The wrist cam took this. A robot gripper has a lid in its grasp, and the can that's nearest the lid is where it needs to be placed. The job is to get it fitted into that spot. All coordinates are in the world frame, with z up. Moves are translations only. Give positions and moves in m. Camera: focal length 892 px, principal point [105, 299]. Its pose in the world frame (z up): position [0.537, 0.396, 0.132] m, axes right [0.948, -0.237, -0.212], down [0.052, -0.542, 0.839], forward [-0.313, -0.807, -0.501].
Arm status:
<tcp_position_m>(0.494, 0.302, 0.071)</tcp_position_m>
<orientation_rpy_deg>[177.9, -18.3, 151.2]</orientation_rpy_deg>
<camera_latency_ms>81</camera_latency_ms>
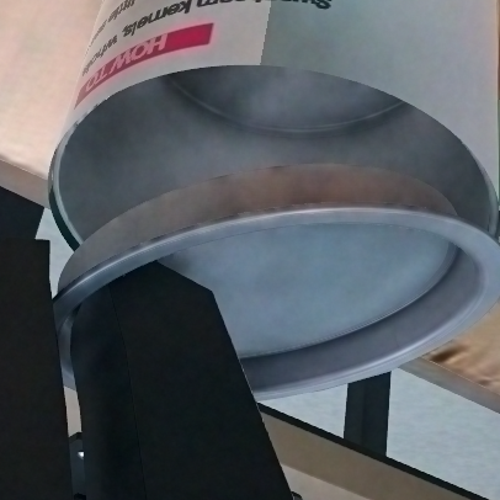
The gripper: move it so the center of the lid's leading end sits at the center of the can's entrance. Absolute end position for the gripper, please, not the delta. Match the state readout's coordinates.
(0.494, 0.302, 0.061)
